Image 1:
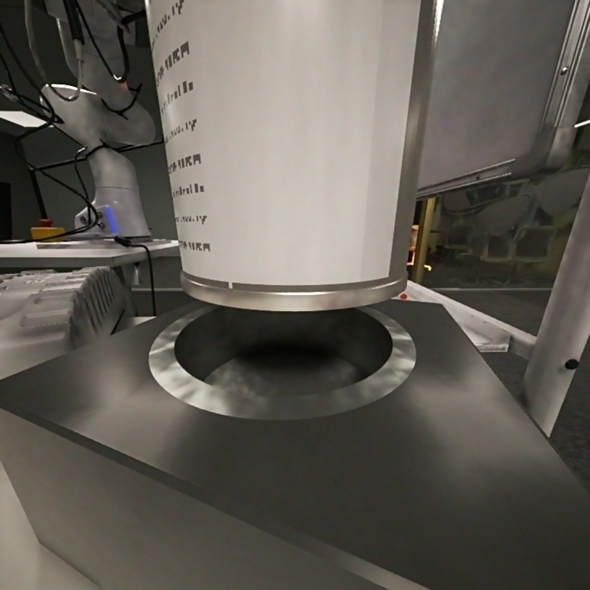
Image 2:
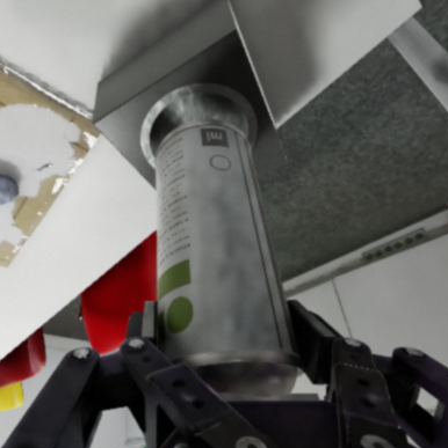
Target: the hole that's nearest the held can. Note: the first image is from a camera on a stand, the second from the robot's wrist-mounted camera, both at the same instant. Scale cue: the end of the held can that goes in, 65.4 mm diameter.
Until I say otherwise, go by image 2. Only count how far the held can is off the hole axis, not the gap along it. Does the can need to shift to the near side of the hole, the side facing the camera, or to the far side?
near

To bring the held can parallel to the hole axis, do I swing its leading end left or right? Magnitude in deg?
Left, 0.5°
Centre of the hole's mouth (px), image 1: (285, 326)
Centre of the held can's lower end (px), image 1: (294, 274)
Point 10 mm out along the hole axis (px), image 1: (285, 299)
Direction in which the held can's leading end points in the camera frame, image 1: [0.00, 0.96, 0.29]
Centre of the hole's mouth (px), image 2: (198, 140)
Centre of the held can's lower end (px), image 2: (202, 161)
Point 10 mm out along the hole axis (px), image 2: (199, 149)
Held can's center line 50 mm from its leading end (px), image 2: (209, 218)
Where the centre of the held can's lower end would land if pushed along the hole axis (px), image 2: (199, 143)
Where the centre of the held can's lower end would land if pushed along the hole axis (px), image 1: (294, 328)

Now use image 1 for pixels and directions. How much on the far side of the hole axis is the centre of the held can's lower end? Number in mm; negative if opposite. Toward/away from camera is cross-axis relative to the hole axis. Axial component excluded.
-1.6

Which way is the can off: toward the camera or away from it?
Toward the camera, 1.6 mm.
